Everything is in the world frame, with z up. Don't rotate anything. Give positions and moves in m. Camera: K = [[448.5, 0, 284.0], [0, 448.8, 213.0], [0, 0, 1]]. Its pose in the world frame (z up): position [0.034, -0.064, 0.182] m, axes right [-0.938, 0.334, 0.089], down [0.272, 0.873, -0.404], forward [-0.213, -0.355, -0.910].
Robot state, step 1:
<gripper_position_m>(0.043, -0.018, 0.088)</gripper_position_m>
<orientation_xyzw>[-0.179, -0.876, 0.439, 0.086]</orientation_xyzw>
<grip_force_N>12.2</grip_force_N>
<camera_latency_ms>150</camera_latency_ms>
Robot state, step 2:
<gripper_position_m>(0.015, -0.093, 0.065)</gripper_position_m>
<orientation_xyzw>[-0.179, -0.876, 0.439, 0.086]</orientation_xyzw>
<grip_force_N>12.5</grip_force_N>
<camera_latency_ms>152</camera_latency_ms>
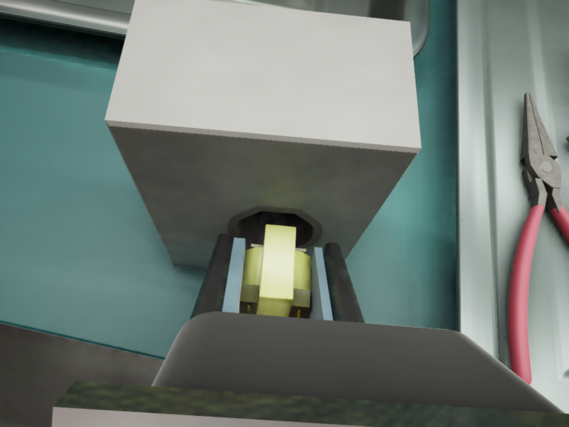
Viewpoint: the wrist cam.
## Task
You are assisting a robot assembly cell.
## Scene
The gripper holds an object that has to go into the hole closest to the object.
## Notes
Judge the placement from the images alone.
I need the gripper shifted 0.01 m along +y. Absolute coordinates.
(0.015, -0.083, 0.065)
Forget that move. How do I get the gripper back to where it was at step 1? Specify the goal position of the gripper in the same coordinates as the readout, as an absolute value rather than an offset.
(0.043, -0.018, 0.088)
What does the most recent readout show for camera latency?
152 ms
